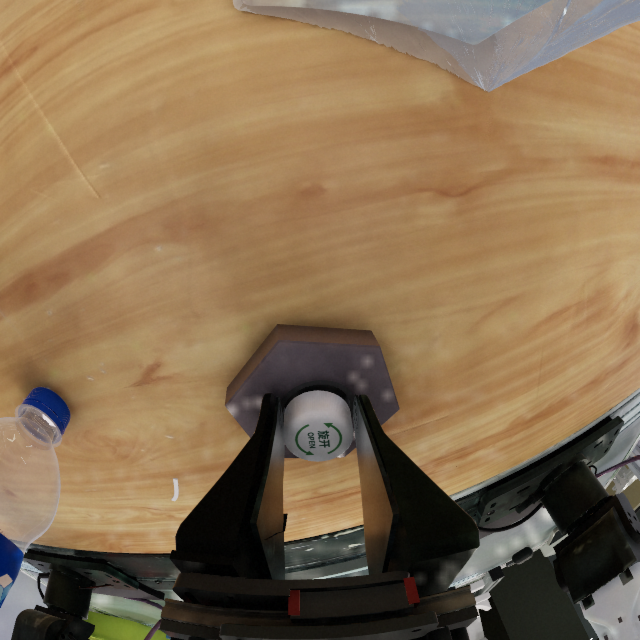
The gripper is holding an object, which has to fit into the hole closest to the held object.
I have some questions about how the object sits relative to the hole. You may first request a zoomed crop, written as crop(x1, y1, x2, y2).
crop(250, 360, 360, 470)
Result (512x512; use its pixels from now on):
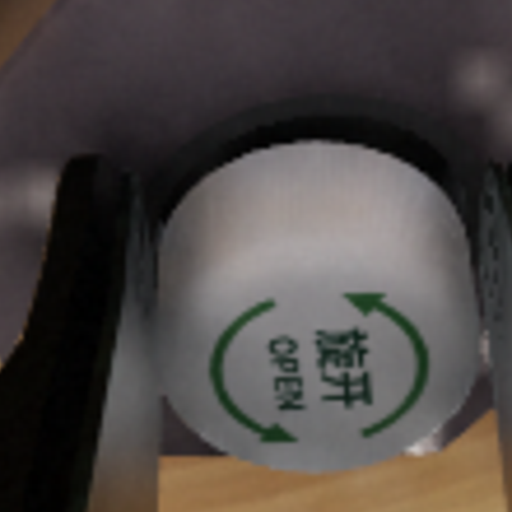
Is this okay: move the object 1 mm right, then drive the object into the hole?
No. Swing the object's rear end 5 degrees right and 7 degrees to the far side, pivoting on its leading end. Then make that move, and push it straight in.
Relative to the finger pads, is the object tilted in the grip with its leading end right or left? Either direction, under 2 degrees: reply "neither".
neither
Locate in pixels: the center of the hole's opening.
(313, 235)
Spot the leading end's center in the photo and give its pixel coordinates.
(314, 266)
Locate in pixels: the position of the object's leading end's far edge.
(335, 376)
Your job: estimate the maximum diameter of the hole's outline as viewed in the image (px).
312 px
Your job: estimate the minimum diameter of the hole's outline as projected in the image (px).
219 px
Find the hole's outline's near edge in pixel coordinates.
(289, 119)
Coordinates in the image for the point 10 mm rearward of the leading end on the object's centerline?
(317, 333)
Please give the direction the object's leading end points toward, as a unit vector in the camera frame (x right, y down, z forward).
[-0.04, -0.38, 0.93]
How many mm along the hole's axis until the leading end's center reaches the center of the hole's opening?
5 mm
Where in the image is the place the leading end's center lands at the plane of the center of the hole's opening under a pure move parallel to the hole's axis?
(307, 234)
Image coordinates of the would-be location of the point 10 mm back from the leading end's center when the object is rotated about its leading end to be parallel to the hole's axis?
(329, 341)
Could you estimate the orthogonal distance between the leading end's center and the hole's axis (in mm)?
1 mm
